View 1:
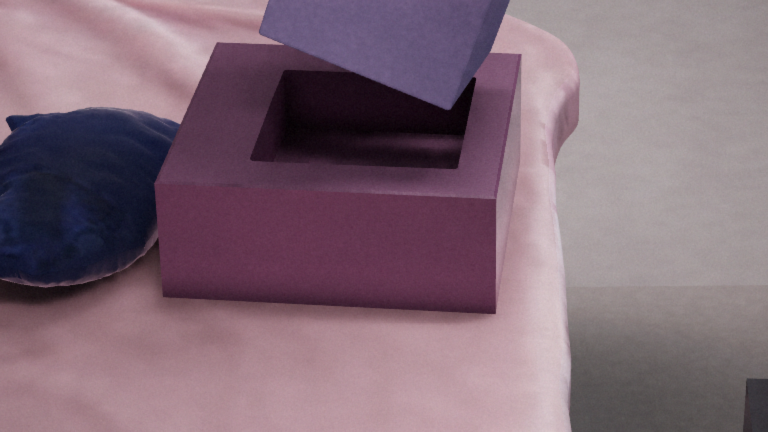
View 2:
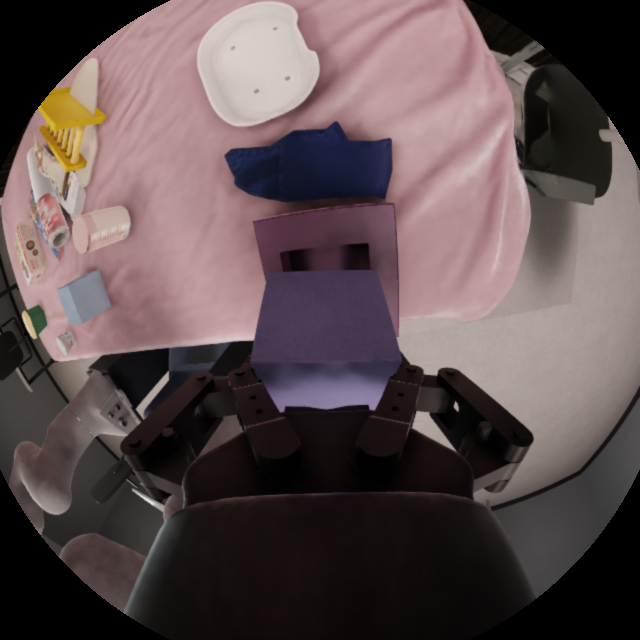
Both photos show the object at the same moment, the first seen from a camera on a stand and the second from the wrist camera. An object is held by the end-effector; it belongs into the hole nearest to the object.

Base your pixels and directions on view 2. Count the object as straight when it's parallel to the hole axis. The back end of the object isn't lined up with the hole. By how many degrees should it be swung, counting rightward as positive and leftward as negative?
-13.3°
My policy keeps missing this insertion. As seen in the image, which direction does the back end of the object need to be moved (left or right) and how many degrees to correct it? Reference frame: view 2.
Left, 13.3 degrees
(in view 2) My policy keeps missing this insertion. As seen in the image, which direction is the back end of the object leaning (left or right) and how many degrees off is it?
Right, 13.3 degrees
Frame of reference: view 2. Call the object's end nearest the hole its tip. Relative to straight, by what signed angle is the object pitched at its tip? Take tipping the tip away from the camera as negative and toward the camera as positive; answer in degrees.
+14.8°
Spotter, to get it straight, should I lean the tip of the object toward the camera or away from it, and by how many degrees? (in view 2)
Away from the camera, 14.8°
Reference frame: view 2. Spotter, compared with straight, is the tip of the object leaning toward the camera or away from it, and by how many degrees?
Toward the camera, 14.8°
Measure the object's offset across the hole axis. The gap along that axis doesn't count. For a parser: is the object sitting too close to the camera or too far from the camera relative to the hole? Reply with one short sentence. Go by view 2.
It is too far from the camera.
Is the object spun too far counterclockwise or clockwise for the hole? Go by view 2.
Clockwise
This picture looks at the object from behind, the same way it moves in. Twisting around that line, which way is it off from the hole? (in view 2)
Clockwise.
